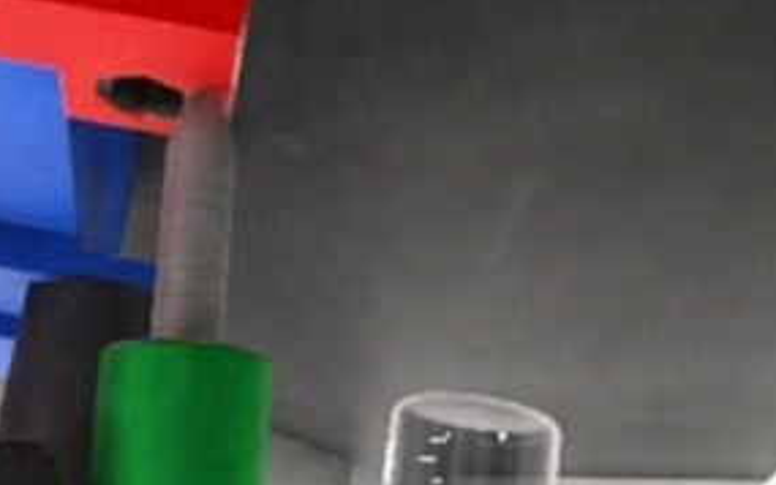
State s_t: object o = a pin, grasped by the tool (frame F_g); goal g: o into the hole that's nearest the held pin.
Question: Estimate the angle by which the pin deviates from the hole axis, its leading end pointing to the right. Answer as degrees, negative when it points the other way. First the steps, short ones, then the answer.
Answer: Leading end at [205, 94]
30 mm back along its center line: [180, 427]
If it were straight, that would be at [142, 422]
The difference has a component of 38.1 px to the right
At about 12.1 px/mm, that's 38.1 / 12.1 = 3.1 mm
Its back end leans asin(3.1 / 30) = 6° that way, so its leading end points to the left
Answer: -6

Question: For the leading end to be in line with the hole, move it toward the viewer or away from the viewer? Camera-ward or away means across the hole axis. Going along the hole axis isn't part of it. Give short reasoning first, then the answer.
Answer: Leading end at [205, 94], hole at [144, 99]
Gap along the axis ≈ 0.6 mm
Pushed straight in, it lands at [206, 88]
Its miss has a component of 22.8 px toward the viewer
Scale that way ≈ 4.34 px/mm
Offset = 22.8 / 4.34 = 5.3 mm
Answer: away
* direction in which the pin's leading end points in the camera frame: [0.08, -0.94, 0.32]
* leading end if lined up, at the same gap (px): [143, 104]
